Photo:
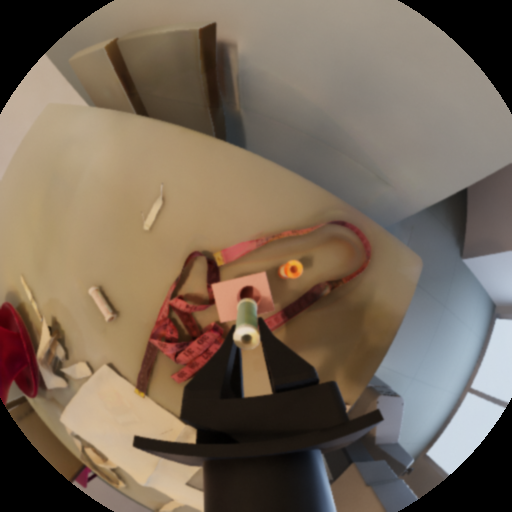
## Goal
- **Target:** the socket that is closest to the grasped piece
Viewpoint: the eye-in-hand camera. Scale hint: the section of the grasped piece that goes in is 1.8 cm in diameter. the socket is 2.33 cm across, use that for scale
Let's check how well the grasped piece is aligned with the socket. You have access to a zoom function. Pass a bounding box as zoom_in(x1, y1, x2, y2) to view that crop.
zoom_in(210, 270, 310, 370)
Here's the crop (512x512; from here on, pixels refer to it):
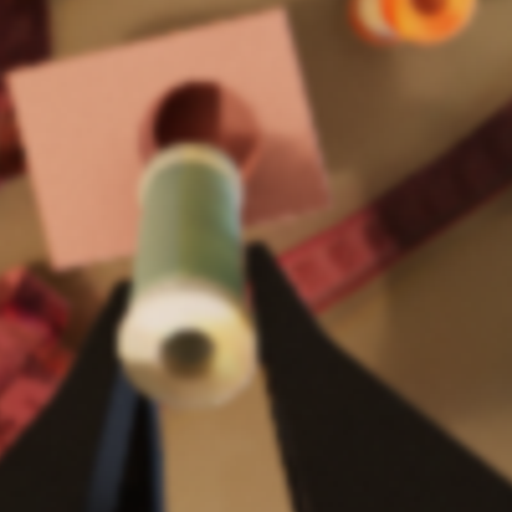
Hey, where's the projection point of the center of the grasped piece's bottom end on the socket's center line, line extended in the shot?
(195, 146)
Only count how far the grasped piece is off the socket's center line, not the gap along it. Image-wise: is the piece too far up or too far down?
Too far down
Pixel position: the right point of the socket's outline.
(260, 141)
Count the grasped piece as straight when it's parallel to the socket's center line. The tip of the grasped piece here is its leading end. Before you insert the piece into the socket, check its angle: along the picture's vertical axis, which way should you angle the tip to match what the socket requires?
Down
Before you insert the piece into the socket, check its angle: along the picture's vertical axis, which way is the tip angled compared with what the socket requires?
Up
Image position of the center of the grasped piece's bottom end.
(191, 188)
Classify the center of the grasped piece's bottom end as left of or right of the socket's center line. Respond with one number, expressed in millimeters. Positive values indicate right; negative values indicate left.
-1
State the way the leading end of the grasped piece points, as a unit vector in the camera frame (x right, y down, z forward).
[-0.03, -0.14, 0.99]
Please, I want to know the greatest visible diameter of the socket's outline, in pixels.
123 px
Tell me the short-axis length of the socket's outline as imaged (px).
121 px
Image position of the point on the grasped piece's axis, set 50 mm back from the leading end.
(189, 329)
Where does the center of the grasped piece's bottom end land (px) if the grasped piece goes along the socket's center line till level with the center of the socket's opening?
(194, 180)
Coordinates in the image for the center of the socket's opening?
(199, 141)
